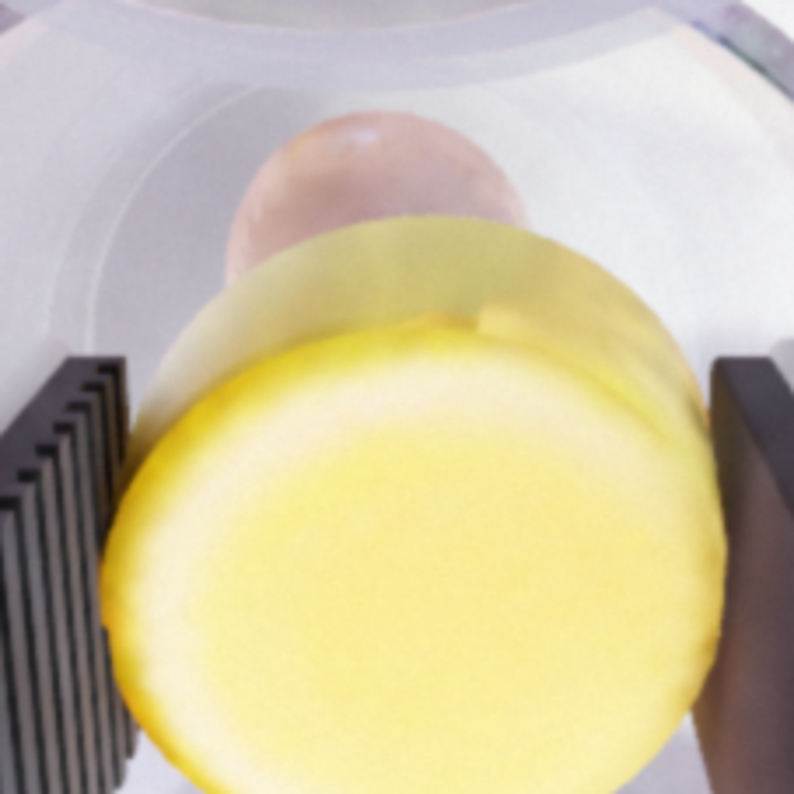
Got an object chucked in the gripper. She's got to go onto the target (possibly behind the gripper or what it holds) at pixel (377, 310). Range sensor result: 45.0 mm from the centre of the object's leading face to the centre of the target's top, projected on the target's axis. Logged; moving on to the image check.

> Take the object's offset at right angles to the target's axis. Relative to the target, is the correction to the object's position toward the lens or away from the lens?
Away from the lens
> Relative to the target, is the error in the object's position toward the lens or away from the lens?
Toward the lens
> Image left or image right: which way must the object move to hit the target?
Image left
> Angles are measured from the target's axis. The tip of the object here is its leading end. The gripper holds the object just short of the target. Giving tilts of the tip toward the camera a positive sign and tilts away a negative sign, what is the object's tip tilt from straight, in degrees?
+7°
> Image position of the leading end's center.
x=417, y=487
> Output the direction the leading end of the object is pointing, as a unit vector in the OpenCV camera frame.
[0.01, -0.66, 0.75]
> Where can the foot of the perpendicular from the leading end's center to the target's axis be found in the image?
x=363, y=562
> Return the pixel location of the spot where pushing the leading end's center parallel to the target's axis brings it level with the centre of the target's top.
x=418, y=250
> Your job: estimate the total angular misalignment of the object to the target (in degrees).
7 degrees
